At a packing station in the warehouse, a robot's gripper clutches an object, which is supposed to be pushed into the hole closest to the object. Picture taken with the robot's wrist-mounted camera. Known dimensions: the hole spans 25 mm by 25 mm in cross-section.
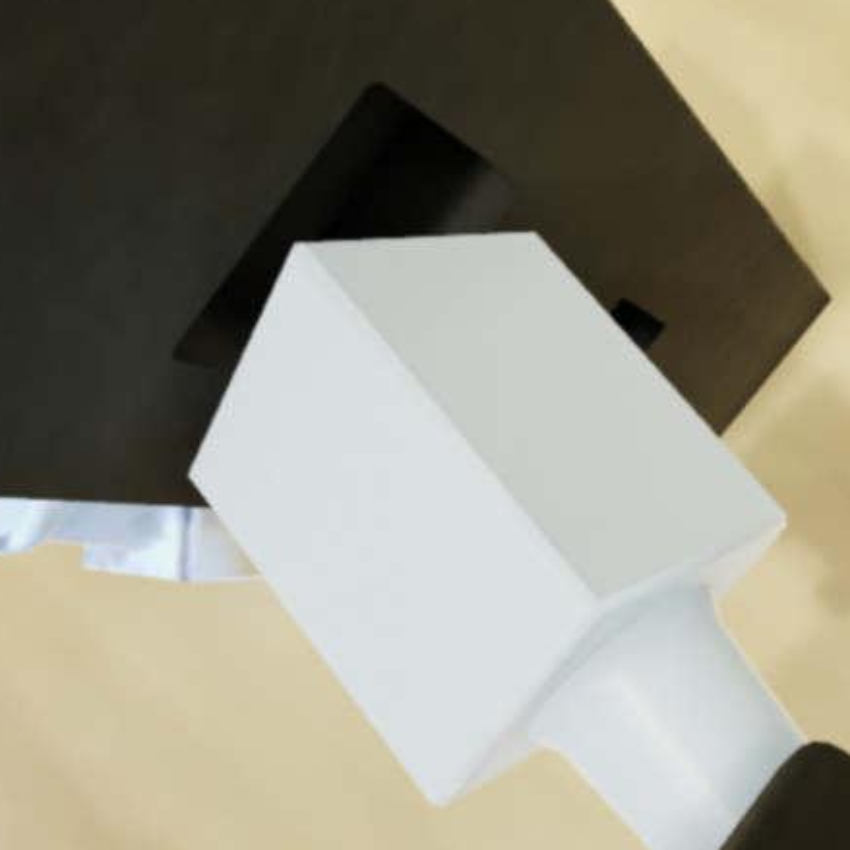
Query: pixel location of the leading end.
[364, 345]
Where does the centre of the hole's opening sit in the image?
[365, 262]
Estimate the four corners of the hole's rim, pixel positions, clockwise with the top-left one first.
[373, 77], [523, 186], [359, 401], [166, 358]
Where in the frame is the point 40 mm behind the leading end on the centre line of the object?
[682, 735]
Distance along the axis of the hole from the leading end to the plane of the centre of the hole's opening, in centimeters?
0.50 cm
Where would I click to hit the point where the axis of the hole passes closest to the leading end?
[407, 299]
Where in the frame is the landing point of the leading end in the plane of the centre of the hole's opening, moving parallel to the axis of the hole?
[323, 307]
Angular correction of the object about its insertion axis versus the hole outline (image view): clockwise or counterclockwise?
clockwise
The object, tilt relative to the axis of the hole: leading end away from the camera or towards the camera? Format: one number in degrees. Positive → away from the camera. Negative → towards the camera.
0.3
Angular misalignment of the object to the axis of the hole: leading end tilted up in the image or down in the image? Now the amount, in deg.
Up, 7.7°
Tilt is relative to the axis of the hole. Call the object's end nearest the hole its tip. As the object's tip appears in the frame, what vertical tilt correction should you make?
Tip tilted down
